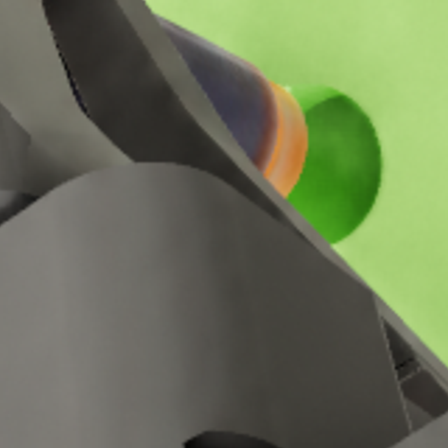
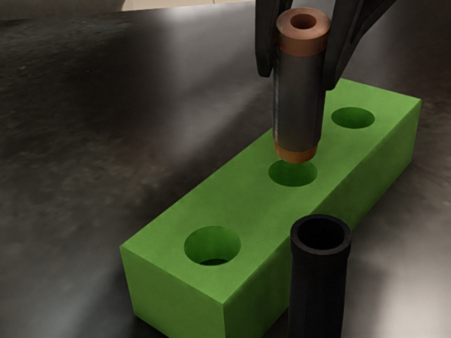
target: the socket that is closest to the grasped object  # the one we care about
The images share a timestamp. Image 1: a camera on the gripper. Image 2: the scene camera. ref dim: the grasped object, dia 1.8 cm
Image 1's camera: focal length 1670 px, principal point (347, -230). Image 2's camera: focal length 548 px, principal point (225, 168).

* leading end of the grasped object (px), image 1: (247, 150)
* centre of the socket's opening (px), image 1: (304, 166)
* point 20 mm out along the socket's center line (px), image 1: (240, 158)
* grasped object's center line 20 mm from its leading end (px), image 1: (146, 106)
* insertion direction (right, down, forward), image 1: [0.33, 0.26, 0.91]
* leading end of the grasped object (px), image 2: (295, 148)
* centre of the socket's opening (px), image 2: (292, 171)
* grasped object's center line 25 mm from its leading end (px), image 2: (298, 100)
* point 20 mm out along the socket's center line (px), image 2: (293, 129)
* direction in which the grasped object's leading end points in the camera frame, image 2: [0.06, 0.64, 0.77]
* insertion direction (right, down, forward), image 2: [0.05, 0.81, 0.58]
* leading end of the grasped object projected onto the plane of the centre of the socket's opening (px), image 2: (294, 175)
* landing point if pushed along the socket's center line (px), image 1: (288, 156)

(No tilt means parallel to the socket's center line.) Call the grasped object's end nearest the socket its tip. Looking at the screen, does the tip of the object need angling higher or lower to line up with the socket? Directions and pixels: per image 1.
Higher

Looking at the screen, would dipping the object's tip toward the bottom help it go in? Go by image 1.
No

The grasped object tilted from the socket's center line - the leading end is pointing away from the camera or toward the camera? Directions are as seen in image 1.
toward

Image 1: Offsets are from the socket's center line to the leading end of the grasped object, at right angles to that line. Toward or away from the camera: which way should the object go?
Toward the camera

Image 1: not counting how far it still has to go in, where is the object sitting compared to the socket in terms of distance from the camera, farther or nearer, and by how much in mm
farther, 2.2 mm

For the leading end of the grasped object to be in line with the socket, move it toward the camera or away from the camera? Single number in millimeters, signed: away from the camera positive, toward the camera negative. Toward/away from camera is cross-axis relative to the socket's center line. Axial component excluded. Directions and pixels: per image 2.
2.2

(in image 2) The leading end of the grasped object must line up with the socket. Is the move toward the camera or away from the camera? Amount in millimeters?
2.2 mm away

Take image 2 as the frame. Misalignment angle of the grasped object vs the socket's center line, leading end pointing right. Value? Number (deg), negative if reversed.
-1

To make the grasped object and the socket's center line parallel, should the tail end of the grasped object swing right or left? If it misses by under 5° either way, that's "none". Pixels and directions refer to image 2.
none
